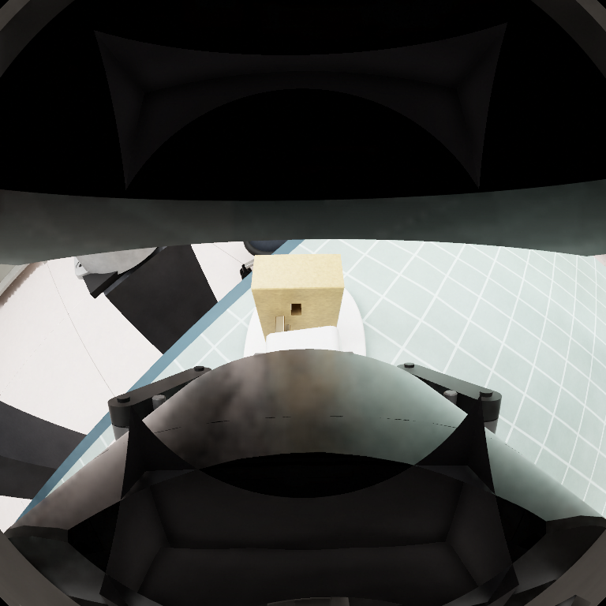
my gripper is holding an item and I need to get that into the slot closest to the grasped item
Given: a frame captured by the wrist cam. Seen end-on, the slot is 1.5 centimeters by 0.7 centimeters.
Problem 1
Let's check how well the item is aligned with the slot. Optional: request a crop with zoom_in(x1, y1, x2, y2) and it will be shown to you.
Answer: zoom_in(240, 270, 340, 370)
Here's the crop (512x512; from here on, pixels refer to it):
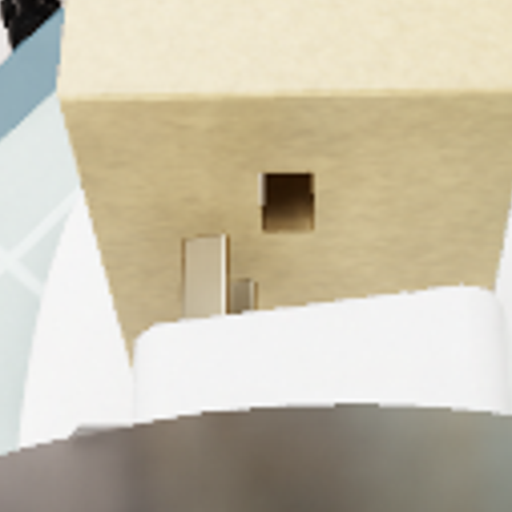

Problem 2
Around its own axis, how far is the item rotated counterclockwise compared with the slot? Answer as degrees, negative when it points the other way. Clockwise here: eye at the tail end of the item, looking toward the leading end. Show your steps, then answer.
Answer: Across its leading end, its midline runs from [197, 263] to [242, 257]
Matched to the slot, that would run from [196, 260] to [243, 260]
So it's rolled about 13° counterclockwise
Answer: +13

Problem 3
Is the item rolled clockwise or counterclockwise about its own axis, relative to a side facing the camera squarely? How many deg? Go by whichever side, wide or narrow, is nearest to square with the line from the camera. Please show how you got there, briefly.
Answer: Across its leading end, its midline runs from [197, 263] to [242, 257]
Square to the camera, that would run from [196, 260] to [243, 261]
So it's rolled about 18° counterclockwise
Answer: 18° counterclockwise

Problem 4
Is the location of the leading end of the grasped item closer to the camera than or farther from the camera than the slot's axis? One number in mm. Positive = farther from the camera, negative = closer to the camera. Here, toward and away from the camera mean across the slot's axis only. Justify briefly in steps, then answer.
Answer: Leading end at [220, 260], slot at [287, 203]
Gap along the axis ≈ 3.7 mm
Pushed straight in, it lands at [220, 236]
Its miss has a component of 33.9 px farther from the camera
Scale that way ≈ 3.87 px/mm
Offset = 33.9 / 3.87 = 8.8 mm
Answer: +8.8

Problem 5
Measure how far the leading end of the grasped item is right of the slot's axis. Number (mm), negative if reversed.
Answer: -8.8

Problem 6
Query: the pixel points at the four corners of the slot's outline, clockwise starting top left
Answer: [257, 172], [313, 171], [314, 231], [262, 232]

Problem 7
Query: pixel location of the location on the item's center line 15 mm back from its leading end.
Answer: [218, 360]

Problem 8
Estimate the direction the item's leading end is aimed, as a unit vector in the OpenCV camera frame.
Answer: [-0.02, -0.83, 0.55]

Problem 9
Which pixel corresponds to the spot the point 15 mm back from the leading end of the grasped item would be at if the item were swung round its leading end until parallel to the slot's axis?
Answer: [218, 361]

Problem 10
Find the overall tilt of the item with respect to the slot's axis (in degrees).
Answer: 0
